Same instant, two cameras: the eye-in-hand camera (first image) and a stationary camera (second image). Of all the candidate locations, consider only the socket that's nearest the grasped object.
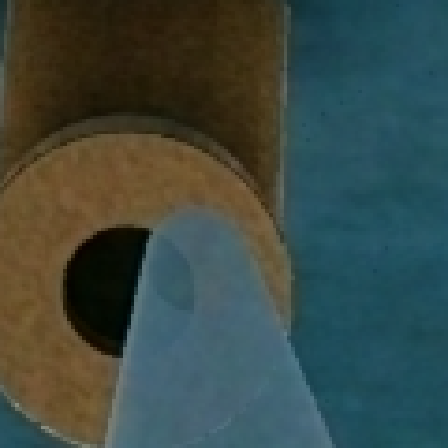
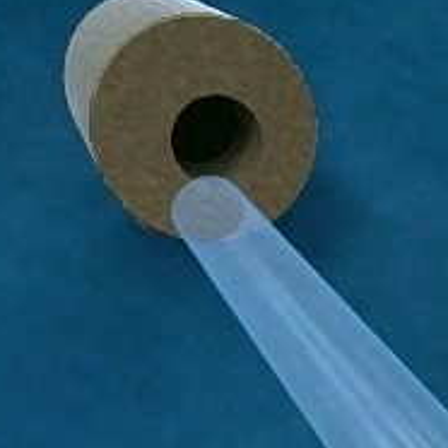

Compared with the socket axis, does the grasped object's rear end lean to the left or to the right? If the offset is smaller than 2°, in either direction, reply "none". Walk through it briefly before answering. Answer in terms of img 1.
Leading end at (197,260)
50 mm back along its center line: (201,300)
If it were straight, that would be at (211,331)
The difference has a component of 10.1 px to the left
At about 11.95 px/mm, that's 10.1 / 11.95 = 0.8 mm
Its rear end leans asin(0.8 / 50) = 1° that way, so its leading end points to the right
So: none
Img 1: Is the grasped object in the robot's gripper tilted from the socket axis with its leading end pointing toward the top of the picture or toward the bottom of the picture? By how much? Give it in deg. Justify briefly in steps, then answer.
Leading end at (197,260)
50 mm back along its center line: (201,300)
If it were straight, that would be at (211,331)
The difference has a component of 30.8 px toward the top of the picture
At about 11.8 px/mm, that's 30.8 / 11.8 = 2.6 mm
Its rear end leans asin(2.6 / 50) = 3° that way, so its leading end points toward the bottom of the picture
So: down, 3°
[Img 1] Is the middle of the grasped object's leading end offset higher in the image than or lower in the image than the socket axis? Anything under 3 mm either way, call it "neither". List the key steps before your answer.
Leading end at (197,260), socket at (128,292)
Gap along the axis ≈ 9.0 mm
Pushed straight in, it lands at (195,250)
Its miss has a component of 43.0 px toward the top of the picture
Scale that way ≈ 9.23 px/mm
Offset = 43.0 / 9.23 = 4.7 mm
So: higher
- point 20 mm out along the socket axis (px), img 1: (127,318)
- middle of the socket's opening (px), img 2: (219,143)
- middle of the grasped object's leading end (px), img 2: (209,210)
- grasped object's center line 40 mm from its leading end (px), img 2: (350,384)
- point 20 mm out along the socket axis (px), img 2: (269,191)
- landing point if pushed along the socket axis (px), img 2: (191,188)
